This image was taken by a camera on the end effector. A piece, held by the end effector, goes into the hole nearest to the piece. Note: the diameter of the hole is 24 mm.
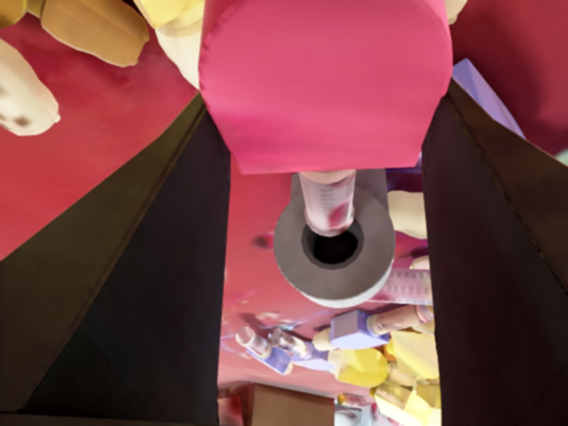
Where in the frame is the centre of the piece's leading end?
(329, 213)
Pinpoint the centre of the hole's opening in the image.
(332, 238)
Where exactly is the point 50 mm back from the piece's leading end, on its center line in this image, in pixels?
(326, 166)
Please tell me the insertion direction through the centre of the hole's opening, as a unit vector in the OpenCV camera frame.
[0.22, 0.33, 0.92]
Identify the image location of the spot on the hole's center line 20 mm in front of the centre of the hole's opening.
(327, 226)
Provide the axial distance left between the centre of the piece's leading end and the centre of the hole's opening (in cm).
0.21 cm
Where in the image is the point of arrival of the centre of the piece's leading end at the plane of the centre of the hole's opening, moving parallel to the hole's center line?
(329, 214)
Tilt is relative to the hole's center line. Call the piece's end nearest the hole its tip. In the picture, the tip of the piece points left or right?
left
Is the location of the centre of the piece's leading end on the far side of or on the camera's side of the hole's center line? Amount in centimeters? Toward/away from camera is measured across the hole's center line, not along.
far side, 1.16 cm
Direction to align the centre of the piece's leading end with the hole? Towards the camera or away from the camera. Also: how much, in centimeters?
towards, 1.16 cm
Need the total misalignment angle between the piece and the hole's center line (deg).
5.2 deg
